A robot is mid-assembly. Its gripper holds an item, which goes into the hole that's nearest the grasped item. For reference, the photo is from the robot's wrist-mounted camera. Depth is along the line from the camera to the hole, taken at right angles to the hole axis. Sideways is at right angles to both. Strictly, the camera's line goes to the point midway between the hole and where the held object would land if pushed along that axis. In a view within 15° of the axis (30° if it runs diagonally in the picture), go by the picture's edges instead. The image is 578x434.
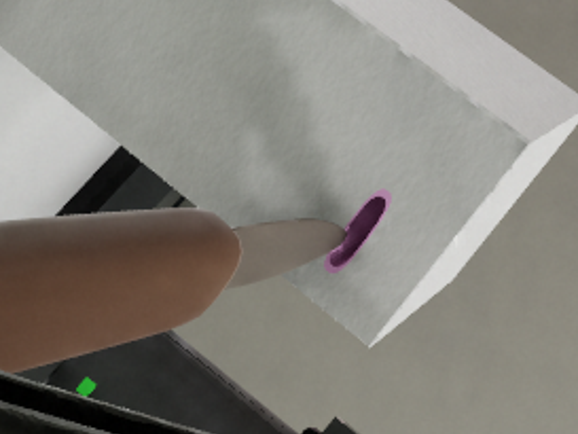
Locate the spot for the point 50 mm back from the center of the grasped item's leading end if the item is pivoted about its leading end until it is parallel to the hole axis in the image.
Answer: (222, 309)

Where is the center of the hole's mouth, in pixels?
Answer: (357, 231)

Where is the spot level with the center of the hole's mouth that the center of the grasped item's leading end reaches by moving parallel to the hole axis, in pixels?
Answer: (342, 239)

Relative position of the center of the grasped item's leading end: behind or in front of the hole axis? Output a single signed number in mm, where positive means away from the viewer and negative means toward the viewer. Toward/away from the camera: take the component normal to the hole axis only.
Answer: 3

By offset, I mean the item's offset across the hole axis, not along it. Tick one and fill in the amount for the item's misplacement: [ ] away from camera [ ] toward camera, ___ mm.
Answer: Away from camera, 3 mm

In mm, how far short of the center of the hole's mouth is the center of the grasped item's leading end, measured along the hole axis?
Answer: 0 mm

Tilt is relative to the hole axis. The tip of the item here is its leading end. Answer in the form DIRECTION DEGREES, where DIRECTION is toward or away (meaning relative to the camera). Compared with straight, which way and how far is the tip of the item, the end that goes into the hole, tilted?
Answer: toward 4

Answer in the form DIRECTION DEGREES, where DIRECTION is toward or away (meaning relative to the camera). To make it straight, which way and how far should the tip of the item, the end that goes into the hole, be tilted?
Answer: away 4

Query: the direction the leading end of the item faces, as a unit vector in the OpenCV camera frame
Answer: [0.60, -0.04, 0.80]

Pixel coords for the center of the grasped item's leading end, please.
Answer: (342, 239)

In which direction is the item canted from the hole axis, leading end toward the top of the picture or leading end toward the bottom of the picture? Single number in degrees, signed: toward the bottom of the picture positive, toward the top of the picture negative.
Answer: 9

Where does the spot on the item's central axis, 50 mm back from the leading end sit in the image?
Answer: (175, 268)
